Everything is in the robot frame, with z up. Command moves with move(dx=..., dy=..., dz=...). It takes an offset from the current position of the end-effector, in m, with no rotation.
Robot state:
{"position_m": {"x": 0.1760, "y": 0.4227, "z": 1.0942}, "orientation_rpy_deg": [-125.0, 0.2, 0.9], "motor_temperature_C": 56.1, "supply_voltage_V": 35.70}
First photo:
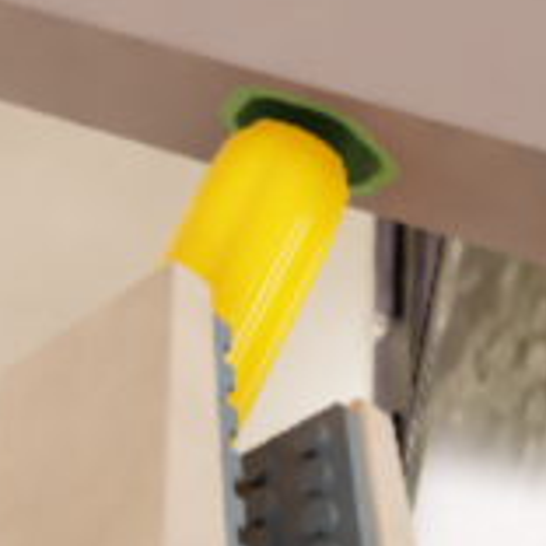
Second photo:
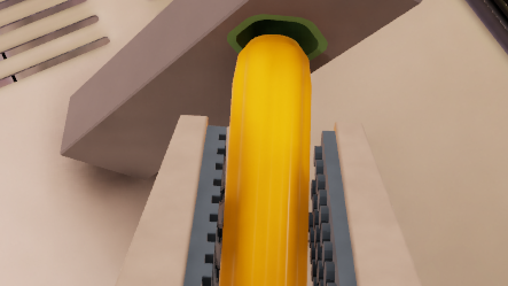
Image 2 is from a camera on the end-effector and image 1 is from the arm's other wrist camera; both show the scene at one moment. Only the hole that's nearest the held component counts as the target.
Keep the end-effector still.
move(dx=0.0000, dy=0.0000, dz=0.0000)
